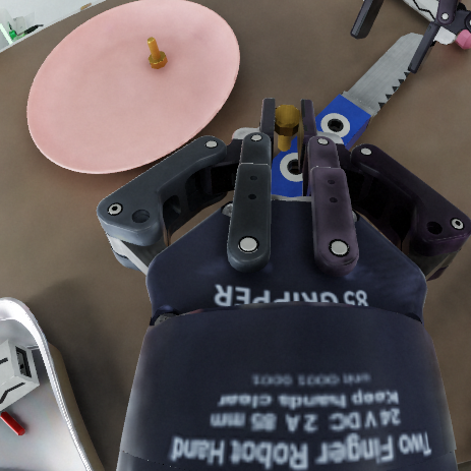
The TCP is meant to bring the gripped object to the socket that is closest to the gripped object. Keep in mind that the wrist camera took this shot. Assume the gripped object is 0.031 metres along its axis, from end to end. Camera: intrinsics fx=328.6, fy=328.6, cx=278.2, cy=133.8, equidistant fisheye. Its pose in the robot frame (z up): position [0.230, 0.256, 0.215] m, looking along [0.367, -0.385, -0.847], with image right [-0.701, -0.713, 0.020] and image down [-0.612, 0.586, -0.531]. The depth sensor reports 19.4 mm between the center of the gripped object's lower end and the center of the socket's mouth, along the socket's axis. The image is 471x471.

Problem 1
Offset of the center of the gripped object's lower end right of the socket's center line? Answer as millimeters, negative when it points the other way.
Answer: -8.6

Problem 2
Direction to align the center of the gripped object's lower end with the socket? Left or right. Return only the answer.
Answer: Right

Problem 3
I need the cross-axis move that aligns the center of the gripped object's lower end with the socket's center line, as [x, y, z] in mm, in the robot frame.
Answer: [-8.2, -3.6, 0.0]

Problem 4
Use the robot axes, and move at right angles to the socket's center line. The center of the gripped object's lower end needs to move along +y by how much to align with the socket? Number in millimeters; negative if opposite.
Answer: -3.6

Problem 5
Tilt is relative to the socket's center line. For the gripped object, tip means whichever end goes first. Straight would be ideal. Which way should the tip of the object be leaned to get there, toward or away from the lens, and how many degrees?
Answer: Away from the lens, 5°

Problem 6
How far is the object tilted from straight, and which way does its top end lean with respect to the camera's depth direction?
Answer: 5 degrees, top end away from the camera

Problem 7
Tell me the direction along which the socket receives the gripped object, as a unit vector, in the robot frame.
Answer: [0.00, 0.00, -1.00]

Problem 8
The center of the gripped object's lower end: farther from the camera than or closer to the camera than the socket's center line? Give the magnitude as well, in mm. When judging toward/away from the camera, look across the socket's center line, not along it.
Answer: Farther, 2.4 mm

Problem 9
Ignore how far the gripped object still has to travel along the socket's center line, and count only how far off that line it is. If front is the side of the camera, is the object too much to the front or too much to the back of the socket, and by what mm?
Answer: Too much to the back, 2.4 mm.

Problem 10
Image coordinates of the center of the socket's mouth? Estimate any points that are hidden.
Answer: (295,166)

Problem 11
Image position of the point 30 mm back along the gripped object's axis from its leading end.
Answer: (287,114)

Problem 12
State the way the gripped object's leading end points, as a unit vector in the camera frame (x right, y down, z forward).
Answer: [-0.04, 0.61, 0.79]
